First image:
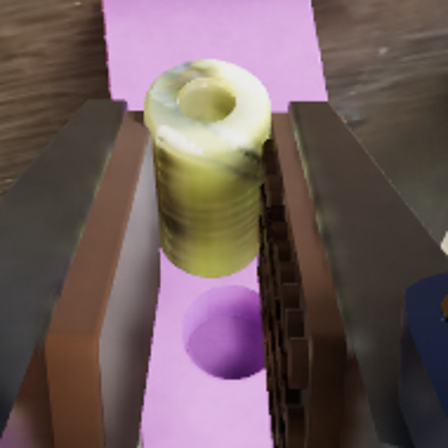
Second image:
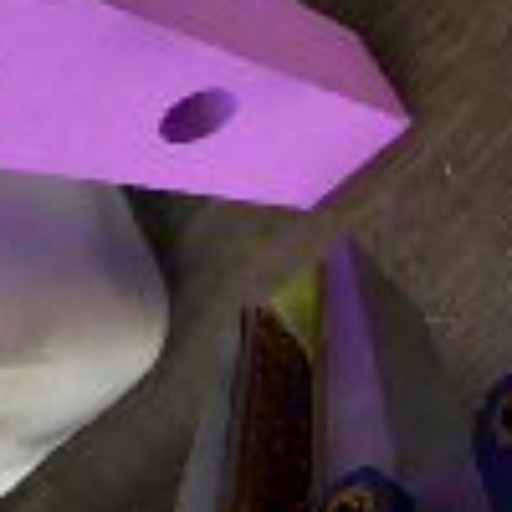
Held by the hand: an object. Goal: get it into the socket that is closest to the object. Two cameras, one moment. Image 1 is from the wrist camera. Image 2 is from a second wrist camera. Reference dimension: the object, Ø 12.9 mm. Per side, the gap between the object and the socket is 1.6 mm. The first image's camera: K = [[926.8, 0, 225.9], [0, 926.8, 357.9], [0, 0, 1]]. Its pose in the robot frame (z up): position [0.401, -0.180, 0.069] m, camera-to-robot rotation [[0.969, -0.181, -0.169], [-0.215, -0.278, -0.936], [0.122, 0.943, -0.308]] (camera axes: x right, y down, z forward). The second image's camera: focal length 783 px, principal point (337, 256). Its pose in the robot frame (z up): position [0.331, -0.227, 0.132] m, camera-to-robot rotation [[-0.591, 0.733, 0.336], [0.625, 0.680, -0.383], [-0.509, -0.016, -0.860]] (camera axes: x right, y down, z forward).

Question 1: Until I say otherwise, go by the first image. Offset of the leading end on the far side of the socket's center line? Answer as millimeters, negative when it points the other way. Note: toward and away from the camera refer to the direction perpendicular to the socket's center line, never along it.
-1.9

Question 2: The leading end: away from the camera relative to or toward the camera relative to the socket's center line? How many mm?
1.9 mm toward

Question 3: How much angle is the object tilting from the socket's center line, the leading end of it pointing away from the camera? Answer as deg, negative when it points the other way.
-11

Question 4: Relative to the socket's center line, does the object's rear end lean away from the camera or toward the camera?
Away

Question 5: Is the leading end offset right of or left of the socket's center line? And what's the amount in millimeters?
3.2 mm left

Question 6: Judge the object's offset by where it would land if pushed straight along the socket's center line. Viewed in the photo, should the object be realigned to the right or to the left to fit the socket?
Right
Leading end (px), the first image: (211, 237)
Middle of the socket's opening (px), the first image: (231, 331)
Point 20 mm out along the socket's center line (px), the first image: (234, 283)
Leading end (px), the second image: (300, 276)
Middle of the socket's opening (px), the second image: (199, 117)
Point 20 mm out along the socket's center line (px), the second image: (245, 202)
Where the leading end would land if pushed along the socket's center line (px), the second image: (206, 104)
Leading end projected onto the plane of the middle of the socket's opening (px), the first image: (211, 342)

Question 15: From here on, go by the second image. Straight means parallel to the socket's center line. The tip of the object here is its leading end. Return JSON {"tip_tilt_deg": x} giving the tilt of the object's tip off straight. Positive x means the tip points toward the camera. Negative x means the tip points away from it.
{"tip_tilt_deg": 10}

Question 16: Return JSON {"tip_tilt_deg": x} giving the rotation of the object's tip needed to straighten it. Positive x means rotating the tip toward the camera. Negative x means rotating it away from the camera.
{"tip_tilt_deg": -10}
